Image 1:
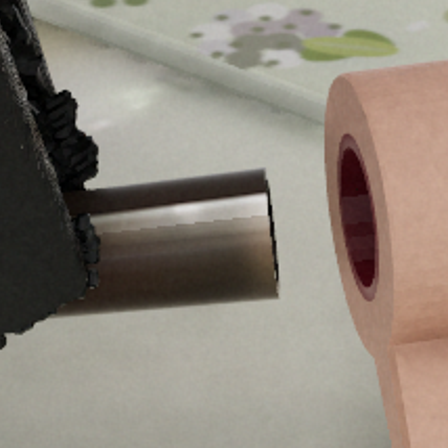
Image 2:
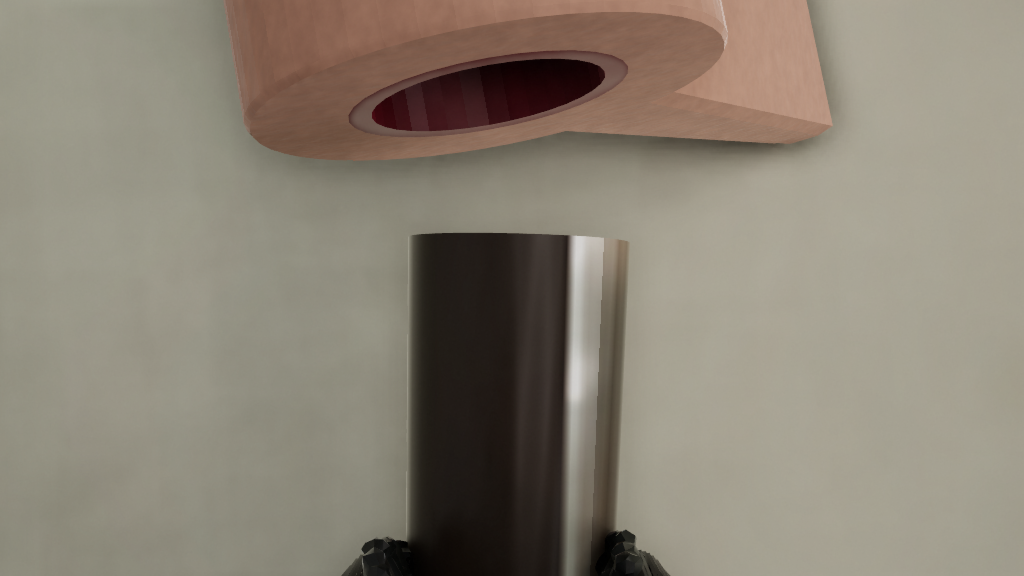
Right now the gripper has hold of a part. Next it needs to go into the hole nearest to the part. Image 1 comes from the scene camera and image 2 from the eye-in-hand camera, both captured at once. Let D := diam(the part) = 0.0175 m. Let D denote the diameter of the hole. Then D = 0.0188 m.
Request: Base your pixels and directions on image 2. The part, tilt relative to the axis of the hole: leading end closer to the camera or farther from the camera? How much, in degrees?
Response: Closer, 4 degrees
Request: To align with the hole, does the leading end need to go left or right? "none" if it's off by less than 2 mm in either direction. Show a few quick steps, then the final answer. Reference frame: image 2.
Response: Leading end at [519, 240], hole at [488, 97]
Gap along the axis ≈ 11.6 mm
Pushed straight in, it lands at [492, 98]
Its miss has a component of 3.8 px right
Scale that way ≈ 12.51 px/mm
Offset = 3.8 / 12.51 = 0.3 mm
Answer: none
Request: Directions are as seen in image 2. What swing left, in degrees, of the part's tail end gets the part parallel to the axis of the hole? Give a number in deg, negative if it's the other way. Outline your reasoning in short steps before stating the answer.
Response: Leading end at [519, 240]
20 mm back along its center line: [512, 493]
If it were straight, that would be at [565, 491]
The difference has a component of 52.9 px left
At about 12.76 px/mm, that's 52.9 / 12.76 = 4.1 mm
Its tail end leans asin(4.1 / 20) = 12° that way, so its leading end points right
Answer: -12
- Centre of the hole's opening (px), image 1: [357, 217]
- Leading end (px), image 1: [272, 233]
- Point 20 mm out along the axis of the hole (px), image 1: [209, 238]
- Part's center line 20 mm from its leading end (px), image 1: [121, 249]
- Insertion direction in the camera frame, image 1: [0.96, -0.13, 0.25]
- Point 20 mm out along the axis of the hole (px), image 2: [534, 344]
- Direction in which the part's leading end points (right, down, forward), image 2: [0.03, -1.00, 0.02]
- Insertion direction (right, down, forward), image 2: [-0.18, -0.98, 0.09]
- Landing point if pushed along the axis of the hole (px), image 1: [358, 221]
